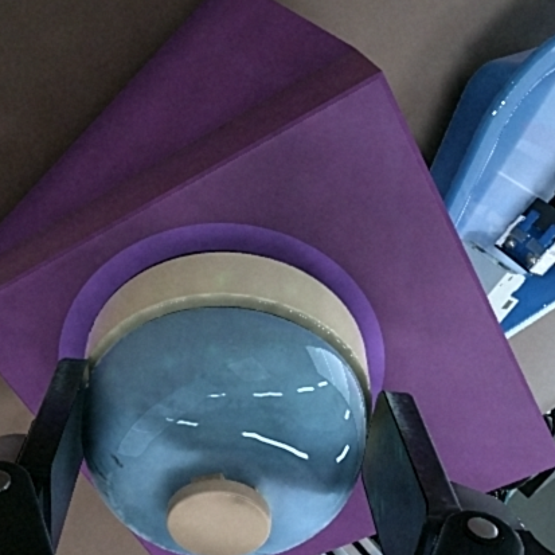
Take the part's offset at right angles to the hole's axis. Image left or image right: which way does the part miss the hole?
Image right
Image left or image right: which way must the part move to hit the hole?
Image left
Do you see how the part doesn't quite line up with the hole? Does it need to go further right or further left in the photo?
It needs to go further left.
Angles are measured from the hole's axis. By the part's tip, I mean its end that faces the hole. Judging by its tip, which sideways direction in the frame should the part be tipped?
Left
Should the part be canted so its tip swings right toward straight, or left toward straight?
Left
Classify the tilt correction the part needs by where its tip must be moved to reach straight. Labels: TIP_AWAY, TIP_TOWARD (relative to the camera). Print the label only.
TIP_AWAY
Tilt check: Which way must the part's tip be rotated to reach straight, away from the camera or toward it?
The tip must be rotated 6.6° away from the camera.
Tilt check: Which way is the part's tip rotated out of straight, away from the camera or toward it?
The tip is rotated 6.6° toward the camera.
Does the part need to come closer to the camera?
No.
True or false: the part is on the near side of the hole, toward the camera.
True
